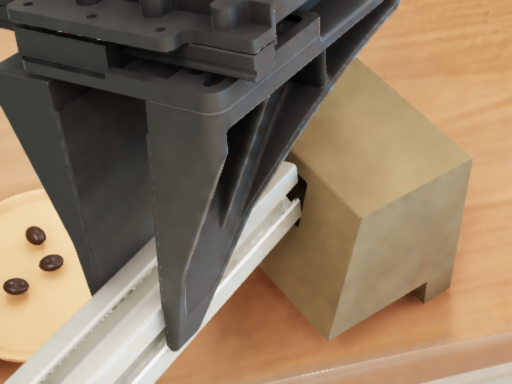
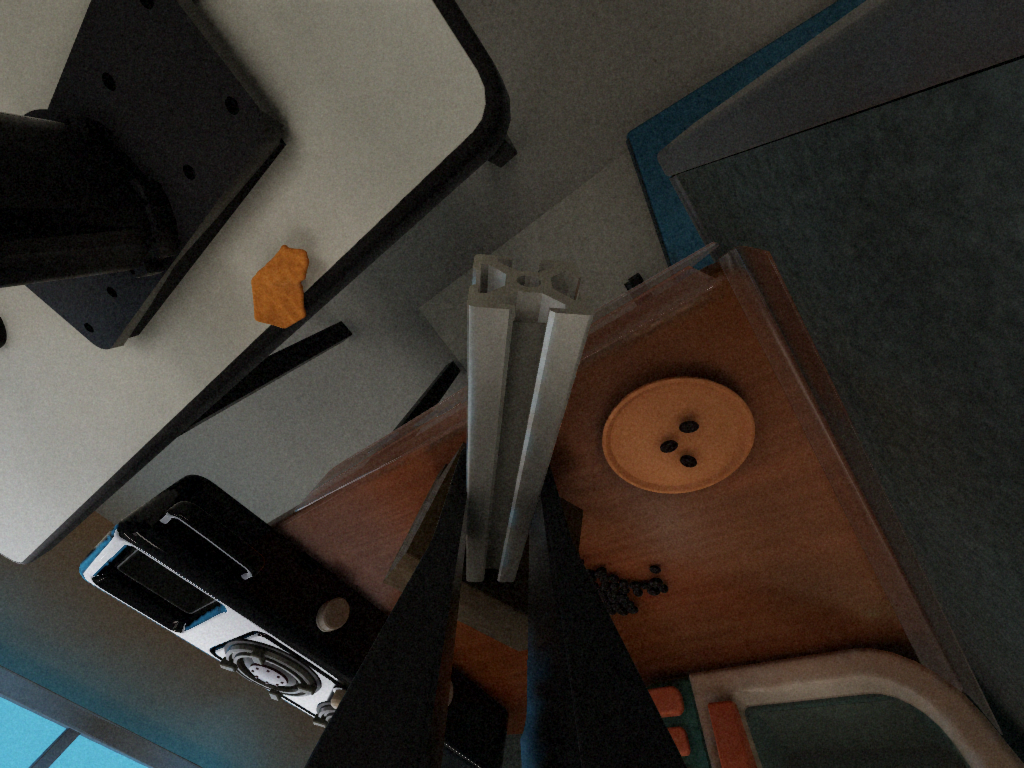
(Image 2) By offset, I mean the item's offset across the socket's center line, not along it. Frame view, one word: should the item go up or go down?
up

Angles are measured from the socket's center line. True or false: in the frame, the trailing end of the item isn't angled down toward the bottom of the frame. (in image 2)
True

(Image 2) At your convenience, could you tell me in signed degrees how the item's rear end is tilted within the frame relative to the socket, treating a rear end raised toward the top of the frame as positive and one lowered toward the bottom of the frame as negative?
+2.4°

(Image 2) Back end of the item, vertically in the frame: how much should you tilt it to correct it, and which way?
2.4°, down

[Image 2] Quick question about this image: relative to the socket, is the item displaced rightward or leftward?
It's displaced leftward.

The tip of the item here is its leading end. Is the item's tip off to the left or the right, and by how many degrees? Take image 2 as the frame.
The right, 21.0°

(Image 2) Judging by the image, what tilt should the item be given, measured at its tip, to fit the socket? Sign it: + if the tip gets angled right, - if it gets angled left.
-21.0°

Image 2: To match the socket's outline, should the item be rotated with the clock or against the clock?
with
